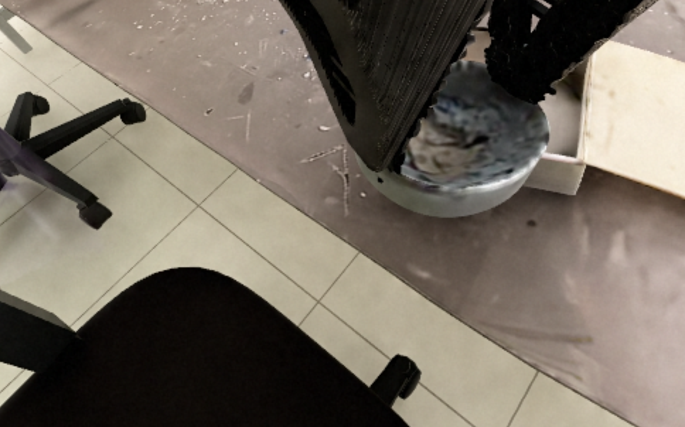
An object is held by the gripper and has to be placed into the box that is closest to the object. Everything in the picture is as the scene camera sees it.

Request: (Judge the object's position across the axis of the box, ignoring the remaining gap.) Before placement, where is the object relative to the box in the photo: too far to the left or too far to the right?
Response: It's too far to the left.
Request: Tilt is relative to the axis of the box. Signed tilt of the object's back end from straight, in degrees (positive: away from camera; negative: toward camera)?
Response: +7.1°
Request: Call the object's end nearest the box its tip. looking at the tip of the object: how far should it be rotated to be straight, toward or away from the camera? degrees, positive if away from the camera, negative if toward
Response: +7.1°
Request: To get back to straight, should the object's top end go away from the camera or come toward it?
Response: Toward
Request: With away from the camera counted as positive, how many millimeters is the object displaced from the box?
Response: -31 mm
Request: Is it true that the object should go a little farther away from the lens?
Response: Yes
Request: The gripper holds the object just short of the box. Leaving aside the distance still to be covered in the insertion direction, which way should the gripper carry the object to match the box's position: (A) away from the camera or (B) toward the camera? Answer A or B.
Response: A
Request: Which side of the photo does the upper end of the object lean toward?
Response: The right.
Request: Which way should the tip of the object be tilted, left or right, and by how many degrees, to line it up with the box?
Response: Right, 8.4 degrees
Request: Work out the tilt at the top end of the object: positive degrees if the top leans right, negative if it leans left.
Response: +8.4°
